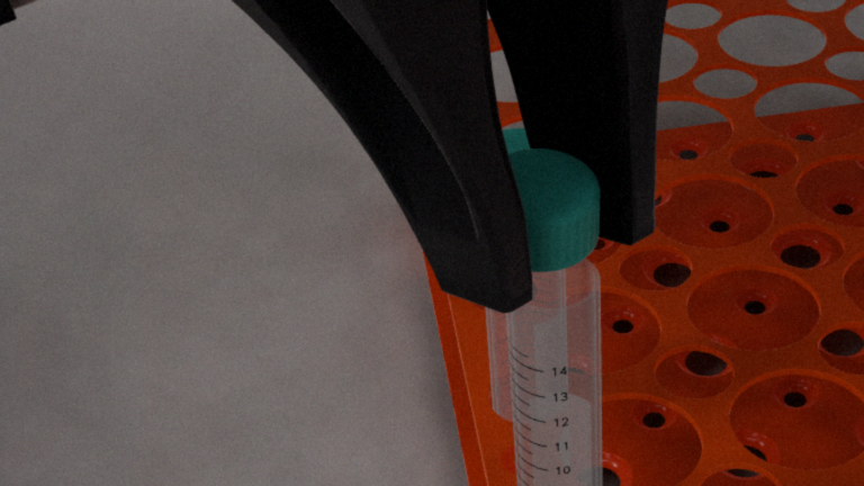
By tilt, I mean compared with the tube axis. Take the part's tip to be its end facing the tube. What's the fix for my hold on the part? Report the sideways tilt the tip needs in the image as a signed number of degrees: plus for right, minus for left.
5°

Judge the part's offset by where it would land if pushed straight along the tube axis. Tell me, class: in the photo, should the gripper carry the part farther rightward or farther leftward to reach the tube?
It should carry it farther rightward.

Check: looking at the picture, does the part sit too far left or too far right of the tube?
Too far left

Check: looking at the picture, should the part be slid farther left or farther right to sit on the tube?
Farther right

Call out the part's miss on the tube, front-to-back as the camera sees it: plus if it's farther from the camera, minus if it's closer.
+1.4 mm

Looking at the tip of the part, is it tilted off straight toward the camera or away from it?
Away

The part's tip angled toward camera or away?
away

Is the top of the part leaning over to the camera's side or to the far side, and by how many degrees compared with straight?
To the camera's side, 4 degrees.
